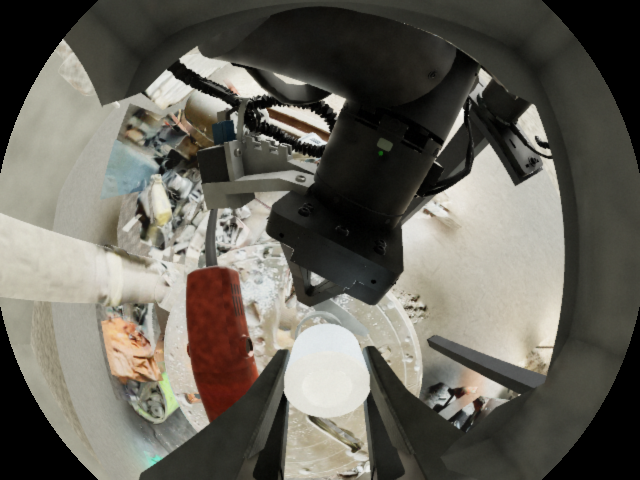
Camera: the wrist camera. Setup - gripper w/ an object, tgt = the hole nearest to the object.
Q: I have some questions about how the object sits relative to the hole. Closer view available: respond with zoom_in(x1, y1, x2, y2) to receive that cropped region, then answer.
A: zoom_in(240, 290, 380, 430)
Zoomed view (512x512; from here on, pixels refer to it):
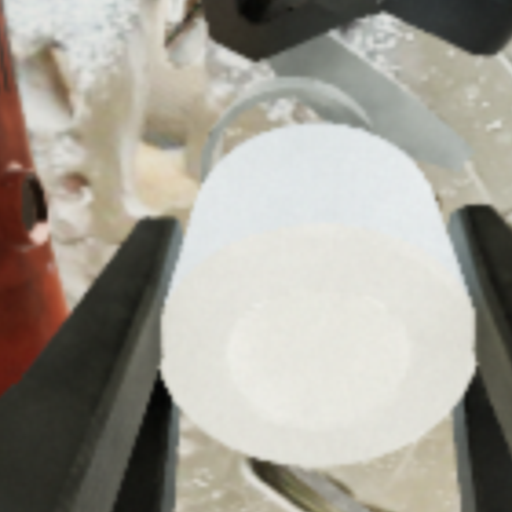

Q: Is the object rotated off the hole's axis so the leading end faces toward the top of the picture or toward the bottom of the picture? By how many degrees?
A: Up, 11°

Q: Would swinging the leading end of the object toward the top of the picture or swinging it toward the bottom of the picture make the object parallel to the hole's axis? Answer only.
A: Down

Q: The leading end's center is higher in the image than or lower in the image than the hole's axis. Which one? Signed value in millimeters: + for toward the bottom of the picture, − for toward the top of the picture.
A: -6.2

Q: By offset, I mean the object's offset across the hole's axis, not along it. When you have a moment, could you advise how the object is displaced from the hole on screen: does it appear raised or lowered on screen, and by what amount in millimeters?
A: Raised, 6.2 mm

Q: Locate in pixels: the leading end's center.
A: (315, 230)

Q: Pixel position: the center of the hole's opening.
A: (291, 177)

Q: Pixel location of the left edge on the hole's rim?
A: (209, 175)

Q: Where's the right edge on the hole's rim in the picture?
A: (373, 176)

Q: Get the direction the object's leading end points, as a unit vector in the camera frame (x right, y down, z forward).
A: [0.01, 0.01, 1.00]

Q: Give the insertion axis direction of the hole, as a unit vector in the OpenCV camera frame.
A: [0.03, 0.21, 0.98]

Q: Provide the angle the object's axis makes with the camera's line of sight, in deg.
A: 28°

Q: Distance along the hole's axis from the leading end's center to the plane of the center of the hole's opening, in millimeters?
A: Hard to tell from nearly end-on: probably 47 to 66 mm. A side view would help.

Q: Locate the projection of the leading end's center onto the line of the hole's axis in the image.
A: (275, 269)

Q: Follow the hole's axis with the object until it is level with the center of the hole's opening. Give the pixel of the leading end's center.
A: (317, 149)
